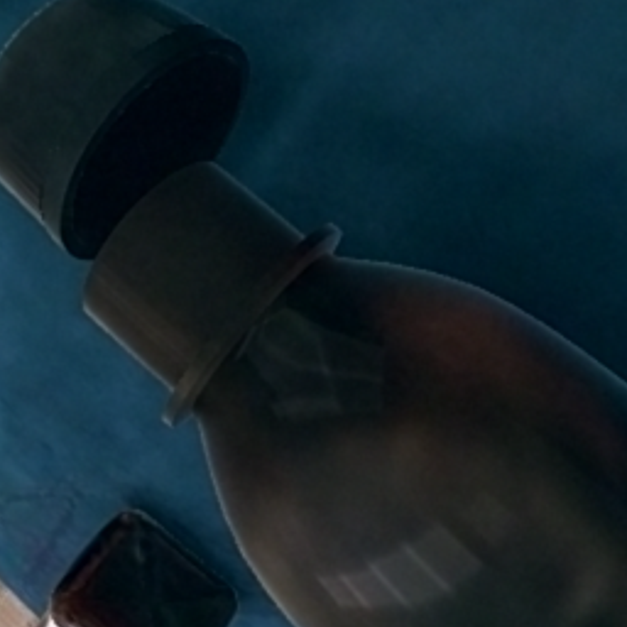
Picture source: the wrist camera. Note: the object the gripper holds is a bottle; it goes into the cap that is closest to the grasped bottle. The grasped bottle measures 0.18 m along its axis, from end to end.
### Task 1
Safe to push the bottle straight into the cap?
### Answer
No. Move the bottle 8.7 mm up in the image and 7.8 mm towards the camera. Then push it straight in.
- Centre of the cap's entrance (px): (162,155)
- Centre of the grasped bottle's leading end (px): (153,240)
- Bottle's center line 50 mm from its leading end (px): (445,494)
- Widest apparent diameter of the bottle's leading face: 196 px
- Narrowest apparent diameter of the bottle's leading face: 65 px
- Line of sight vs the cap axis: 65°
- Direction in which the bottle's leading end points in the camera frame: [-0.75, -0.66, -0.05]
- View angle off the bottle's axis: 70°
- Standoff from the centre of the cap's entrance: 3.2 mm
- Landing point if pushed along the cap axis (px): (136,225)
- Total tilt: 1°
